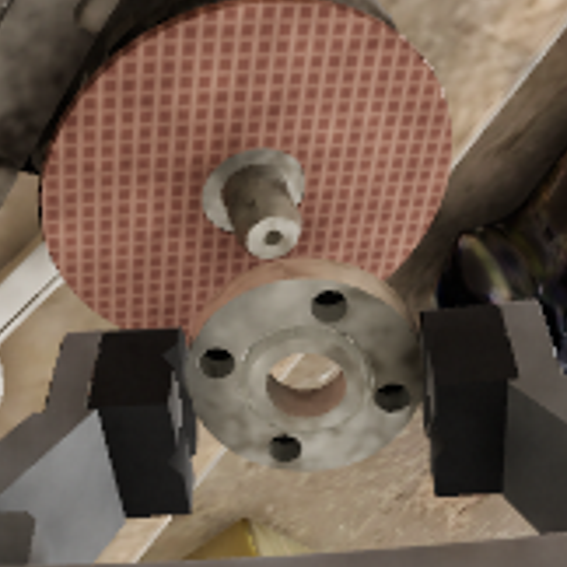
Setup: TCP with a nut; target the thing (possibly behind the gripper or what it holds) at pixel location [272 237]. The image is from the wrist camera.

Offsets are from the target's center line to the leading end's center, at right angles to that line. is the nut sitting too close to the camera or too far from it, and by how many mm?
too far from the camera, 2 mm
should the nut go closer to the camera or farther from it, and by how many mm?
closer to the camera, 2 mm
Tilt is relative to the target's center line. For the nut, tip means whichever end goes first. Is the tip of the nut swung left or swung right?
It's swung right.
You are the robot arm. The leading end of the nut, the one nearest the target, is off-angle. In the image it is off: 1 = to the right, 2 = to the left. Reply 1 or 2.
1
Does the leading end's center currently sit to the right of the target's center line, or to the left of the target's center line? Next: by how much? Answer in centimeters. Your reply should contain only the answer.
0.2 cm left
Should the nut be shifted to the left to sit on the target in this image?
No
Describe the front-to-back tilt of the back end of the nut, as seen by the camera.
Leaning toward the camera
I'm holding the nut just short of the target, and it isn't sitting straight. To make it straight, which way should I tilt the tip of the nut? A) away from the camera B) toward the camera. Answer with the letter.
B
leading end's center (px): [305, 358]
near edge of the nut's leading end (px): [272, 260]
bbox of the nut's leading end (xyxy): [188, 256, 422, 447]
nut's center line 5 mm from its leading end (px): [305, 381]
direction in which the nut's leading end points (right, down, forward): [-0.04, -0.51, 0.86]
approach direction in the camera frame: [-0.31, -0.64, 0.70]
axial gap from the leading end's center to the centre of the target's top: 2.2 cm
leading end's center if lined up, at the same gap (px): [317, 344]
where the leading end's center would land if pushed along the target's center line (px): [262, 251]
